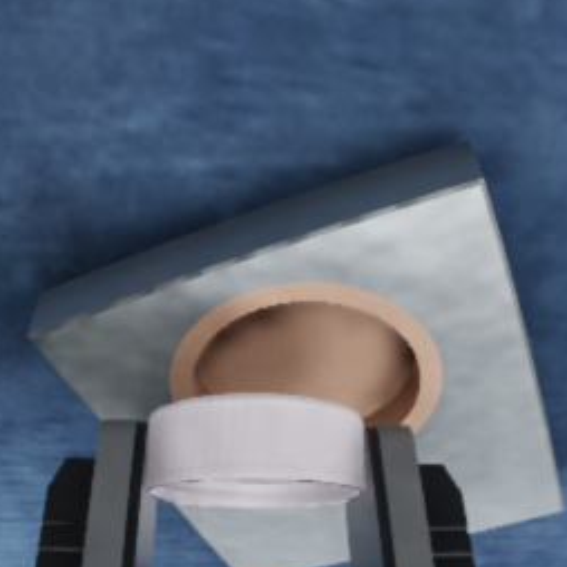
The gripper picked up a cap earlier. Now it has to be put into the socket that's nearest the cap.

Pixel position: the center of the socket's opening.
(306, 389)
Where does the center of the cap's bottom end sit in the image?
(255, 418)
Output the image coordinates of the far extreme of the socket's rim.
(304, 460)
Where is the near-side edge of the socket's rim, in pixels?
(308, 301)
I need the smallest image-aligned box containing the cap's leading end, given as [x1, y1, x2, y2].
[147, 390, 363, 439]
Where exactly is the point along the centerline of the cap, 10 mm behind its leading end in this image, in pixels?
(255, 485)
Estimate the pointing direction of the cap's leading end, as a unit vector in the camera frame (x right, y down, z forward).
[0.01, -0.98, 0.19]
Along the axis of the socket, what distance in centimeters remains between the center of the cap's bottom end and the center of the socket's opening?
0.9 cm
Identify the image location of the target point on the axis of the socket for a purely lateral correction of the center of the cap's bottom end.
(308, 432)
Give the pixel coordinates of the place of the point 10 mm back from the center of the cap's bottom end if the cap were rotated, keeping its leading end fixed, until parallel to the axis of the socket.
(254, 471)
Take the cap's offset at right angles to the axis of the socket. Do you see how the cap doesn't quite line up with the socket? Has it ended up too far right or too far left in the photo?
It's ended up too far left.
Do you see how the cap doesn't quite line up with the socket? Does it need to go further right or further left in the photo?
It needs to go further right.
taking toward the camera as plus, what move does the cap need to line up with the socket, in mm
-3 mm
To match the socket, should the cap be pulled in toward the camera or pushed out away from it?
Pushed out
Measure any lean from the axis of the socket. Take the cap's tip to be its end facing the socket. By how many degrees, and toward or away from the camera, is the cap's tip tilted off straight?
29 degrees, toward the camera.
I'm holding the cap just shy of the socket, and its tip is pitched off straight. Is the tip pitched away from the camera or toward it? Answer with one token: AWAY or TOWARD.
TOWARD
